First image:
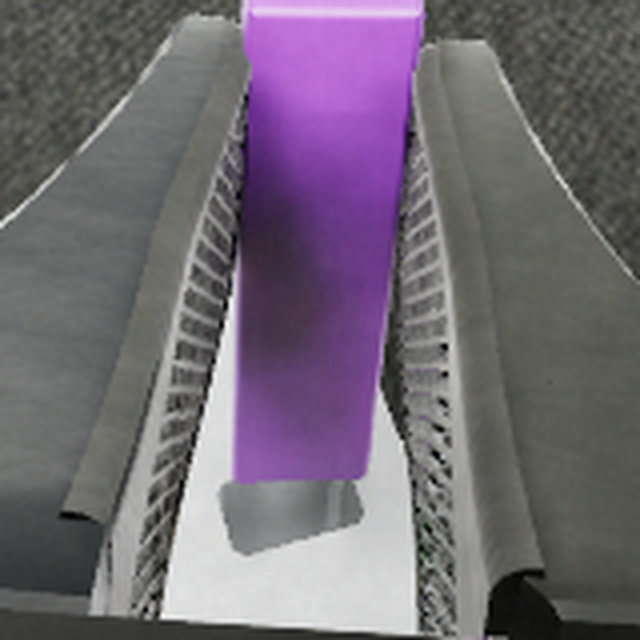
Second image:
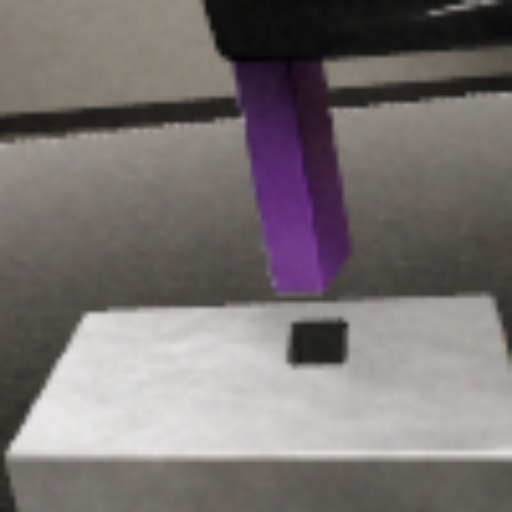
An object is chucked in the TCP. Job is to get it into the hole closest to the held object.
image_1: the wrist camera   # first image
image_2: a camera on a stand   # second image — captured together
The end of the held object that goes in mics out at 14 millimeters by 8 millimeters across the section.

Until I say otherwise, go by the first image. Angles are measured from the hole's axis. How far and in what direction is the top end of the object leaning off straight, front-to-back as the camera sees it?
5° away from the camera
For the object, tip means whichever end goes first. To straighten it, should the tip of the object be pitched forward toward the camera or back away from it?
The tip should be pitched back away from the camera.
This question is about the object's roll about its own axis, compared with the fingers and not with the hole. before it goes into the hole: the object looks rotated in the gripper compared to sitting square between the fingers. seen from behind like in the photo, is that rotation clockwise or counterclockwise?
counterclockwise
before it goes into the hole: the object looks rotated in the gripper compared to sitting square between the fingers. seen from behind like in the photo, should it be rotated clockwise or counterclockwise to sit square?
clockwise
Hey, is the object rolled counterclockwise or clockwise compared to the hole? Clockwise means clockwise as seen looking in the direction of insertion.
clockwise
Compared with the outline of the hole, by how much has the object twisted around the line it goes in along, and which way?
Clockwise, 15°.
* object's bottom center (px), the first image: (297, 452)
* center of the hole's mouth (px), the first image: (290, 503)
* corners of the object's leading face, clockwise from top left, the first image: (228, 420), (363, 417), (369, 485), (229, 488)
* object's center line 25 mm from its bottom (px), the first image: (310, 290)
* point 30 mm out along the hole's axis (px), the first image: (304, 342)
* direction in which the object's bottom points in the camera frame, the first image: [-0.07, 0.80, 0.59]
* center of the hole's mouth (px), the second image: (317, 342)
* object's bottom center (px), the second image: (314, 275)
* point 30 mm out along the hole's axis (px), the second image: (301, 147)
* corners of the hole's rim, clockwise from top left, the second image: (290, 321), (347, 318), (346, 365), (284, 367)
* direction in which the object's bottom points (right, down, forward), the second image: [0.23, 0.90, 0.36]
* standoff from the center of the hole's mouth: 11 mm
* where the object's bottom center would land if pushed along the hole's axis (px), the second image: (319, 341)
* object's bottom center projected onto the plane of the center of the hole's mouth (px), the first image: (293, 505)
